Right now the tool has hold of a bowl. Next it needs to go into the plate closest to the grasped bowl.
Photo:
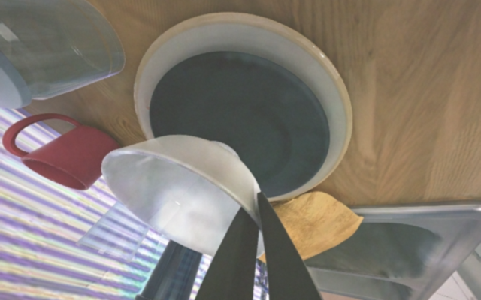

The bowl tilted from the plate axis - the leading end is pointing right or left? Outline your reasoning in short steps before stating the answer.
Leading end at [219, 160]
50 mm back along its center line: [200, 190]
If it were straight, that would be at [204, 193]
The difference has a component of 5.6 px left
At about 0.94 px/mm, that's 5.6 / 0.94 = 6.0 mm
Its back end leans asin(6.0 / 50) = 7° that way, so its leading end points right
So: right
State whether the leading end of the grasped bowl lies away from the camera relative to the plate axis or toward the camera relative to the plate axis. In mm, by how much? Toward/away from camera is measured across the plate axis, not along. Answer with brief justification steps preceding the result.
Leading end at [219, 160], plate at [234, 155]
Gap along the axis ≈ 6.0 mm
Pushed straight in, it lands at [220, 157]
Its miss has a component of 7.4 px away from the camera
Scale that way ≈ 0.51 px/mm
Offset = 7.4 / 0.51 = 14.5 mm
So: away, 14.5 mm
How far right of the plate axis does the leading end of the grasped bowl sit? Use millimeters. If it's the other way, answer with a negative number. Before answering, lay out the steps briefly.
Leading end at [219, 160], plate at [234, 155]
Gap along the axis ≈ 6.0 mm
Pushed straight in, it lands at [220, 157]
Its miss has a component of 12.1 px left
Scale that way ≈ 0.75 px/mm
Offset = 12.1 / 0.75 = 16.1 mm
So: -16.1
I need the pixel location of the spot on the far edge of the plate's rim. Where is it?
[218, 191]
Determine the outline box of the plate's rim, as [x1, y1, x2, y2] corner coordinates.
[159, 68, 320, 197]
